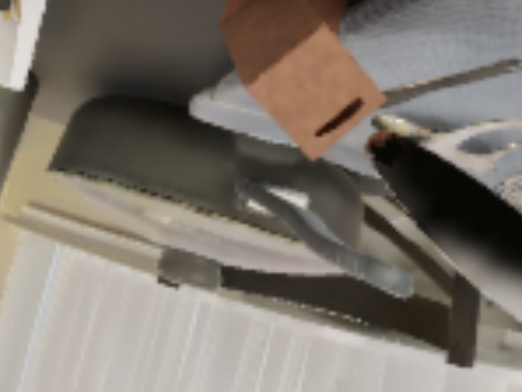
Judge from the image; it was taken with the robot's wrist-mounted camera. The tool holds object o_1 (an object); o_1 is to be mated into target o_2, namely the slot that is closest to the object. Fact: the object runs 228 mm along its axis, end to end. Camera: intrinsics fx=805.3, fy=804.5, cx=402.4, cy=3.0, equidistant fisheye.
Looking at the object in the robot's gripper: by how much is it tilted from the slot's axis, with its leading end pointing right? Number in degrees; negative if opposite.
-6
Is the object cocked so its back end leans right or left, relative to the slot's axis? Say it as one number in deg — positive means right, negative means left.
6
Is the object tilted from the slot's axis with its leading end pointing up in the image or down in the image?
down
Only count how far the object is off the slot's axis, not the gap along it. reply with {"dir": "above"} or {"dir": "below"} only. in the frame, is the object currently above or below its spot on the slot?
{"dir": "above"}
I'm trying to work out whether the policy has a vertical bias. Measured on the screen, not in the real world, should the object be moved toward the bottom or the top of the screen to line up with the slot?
Bottom
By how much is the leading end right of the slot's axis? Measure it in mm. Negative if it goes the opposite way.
1
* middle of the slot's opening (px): [339, 119]
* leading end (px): [371, 136]
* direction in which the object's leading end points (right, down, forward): [-0.43, -0.20, 0.88]
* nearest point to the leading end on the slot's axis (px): [369, 163]
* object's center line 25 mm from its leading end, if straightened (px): [402, 179]
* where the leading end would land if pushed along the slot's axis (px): [341, 94]
